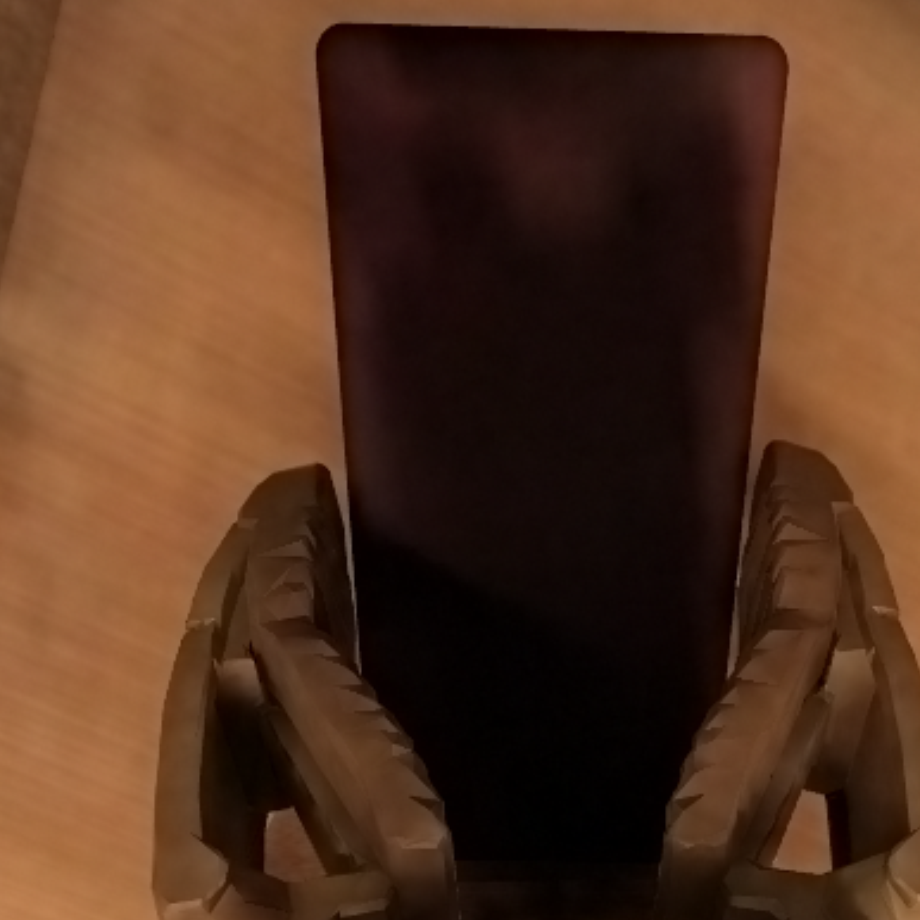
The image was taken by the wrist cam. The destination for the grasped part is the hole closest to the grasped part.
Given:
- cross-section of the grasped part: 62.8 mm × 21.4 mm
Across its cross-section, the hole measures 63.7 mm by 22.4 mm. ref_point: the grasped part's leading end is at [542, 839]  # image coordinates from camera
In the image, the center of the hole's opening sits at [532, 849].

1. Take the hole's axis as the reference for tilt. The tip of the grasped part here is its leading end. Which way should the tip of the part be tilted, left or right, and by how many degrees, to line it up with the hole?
Right, 3 degrees
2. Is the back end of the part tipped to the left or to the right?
right
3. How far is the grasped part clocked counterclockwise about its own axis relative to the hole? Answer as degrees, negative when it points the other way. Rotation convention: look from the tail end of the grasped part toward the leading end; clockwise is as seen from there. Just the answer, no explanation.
1
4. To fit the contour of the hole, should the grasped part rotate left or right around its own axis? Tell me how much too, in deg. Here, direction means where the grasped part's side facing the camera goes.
Left, 1 degree
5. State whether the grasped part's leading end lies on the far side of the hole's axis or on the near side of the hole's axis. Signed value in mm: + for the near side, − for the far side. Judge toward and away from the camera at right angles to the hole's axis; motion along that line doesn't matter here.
0.4
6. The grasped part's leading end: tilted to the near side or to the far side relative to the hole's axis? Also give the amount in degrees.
0 degrees
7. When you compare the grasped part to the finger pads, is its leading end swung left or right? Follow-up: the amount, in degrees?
Left, 1 degree
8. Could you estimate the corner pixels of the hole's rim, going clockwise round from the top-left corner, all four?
[378, 821], [693, 817], [701, 878], [360, 883]
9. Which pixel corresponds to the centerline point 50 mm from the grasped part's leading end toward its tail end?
[545, 590]
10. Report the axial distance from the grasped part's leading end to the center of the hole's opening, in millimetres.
2.3 mm
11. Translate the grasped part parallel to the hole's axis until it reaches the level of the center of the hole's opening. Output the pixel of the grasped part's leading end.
[542, 849]
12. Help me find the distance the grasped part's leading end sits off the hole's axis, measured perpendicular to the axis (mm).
1.9 mm
